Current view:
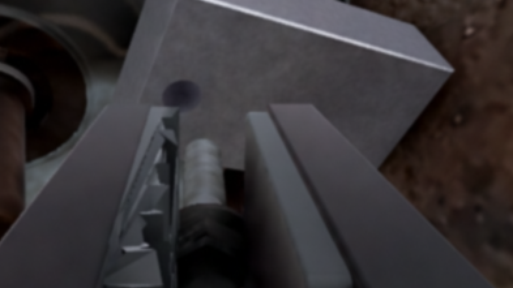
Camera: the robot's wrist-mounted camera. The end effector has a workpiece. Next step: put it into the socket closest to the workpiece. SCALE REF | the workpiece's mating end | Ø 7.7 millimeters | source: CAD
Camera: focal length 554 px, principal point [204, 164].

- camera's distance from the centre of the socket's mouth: 13.0 cm
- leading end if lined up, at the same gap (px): [198, 157]
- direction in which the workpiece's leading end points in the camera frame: [-0.02, -0.48, 0.88]
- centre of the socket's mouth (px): [182, 97]
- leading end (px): [202, 156]
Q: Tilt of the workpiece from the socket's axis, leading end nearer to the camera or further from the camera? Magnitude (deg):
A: 17° further
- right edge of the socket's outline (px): [201, 91]
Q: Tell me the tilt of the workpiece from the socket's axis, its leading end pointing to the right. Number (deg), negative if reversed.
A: +6
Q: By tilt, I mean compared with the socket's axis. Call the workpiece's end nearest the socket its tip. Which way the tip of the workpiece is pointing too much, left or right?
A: It points too much to the right.
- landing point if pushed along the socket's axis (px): [185, 95]
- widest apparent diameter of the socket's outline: 41 px
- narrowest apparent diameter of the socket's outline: 32 px
